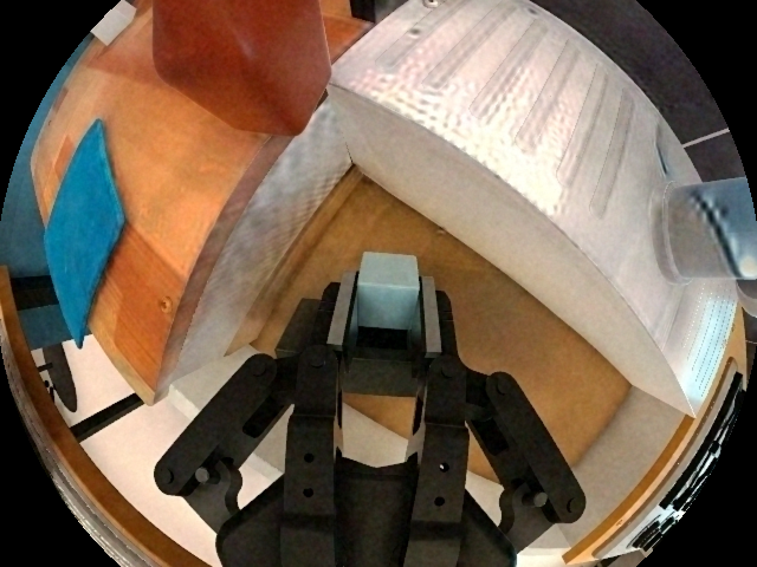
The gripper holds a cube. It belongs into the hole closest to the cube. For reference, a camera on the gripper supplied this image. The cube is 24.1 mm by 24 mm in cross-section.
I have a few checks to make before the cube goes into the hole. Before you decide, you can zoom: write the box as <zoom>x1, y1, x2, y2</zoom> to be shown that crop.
<zoom>290, 220, 450, 380</zoom>
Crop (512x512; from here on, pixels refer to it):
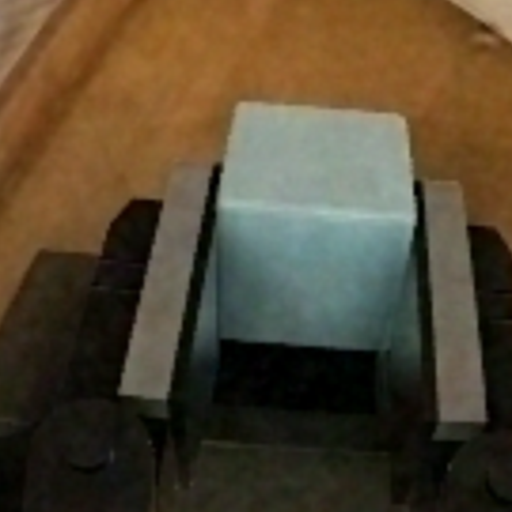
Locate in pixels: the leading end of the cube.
[305, 288]
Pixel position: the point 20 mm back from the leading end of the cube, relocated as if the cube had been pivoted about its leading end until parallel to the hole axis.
[313, 168]
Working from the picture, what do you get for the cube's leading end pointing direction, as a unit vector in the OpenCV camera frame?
[-0.06, 0.79, 0.61]
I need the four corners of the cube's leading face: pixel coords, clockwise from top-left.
[232, 229], [385, 242], [390, 356], [213, 342]
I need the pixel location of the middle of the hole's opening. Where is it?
[297, 347]
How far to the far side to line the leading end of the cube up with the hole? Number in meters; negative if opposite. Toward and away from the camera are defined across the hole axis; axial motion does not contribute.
-0.0046
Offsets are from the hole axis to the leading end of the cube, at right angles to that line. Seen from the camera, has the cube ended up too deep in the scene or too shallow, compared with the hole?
Too deep
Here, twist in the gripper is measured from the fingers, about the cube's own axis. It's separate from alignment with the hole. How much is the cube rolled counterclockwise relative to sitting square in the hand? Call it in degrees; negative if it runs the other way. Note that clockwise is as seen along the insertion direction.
0
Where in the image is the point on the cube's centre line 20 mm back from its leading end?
[316, 178]
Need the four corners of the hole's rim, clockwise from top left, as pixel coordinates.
[219, 288], [384, 298], [389, 415], [195, 402]
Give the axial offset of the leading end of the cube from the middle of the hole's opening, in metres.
0.0074 m
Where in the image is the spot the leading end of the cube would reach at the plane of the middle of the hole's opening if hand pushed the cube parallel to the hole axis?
[303, 327]
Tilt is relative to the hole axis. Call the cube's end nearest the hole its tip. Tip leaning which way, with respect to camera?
Away from the camera.
